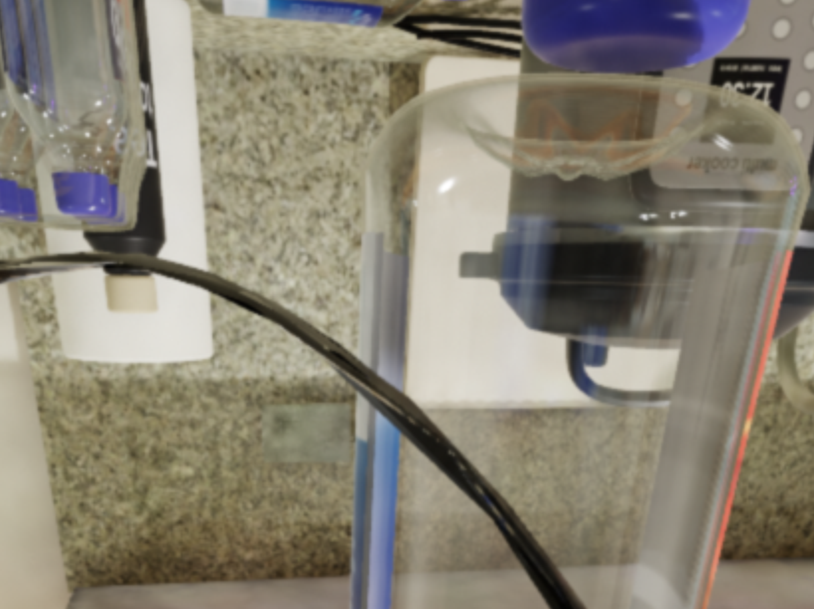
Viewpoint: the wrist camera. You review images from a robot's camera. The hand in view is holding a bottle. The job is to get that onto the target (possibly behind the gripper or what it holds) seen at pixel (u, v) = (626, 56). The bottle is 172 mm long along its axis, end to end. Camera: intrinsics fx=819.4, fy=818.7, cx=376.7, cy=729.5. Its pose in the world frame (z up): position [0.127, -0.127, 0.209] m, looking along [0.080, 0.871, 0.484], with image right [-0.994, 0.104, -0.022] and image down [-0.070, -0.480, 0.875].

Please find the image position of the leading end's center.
(579, 113)

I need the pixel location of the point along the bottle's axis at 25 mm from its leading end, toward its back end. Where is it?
(555, 303)

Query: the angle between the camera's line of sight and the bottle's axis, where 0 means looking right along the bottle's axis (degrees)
79

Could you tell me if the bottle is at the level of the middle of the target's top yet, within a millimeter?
No

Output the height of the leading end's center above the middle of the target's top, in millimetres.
6

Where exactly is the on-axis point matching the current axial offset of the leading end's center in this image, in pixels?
(619, 112)

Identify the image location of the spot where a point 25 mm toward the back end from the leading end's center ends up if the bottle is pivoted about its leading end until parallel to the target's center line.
(558, 303)

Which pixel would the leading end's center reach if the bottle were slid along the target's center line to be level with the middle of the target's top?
(586, 58)

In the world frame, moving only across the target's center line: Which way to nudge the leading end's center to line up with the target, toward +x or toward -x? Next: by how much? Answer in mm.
6 mm -x

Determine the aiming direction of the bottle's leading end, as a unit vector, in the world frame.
[-0.02, 0.04, -1.00]

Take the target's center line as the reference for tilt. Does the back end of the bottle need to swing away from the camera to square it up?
Yes

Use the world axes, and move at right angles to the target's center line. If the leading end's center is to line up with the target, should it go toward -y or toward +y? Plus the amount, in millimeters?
1 mm -y

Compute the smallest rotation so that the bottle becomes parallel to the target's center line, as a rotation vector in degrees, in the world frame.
[-2, -1, 0]
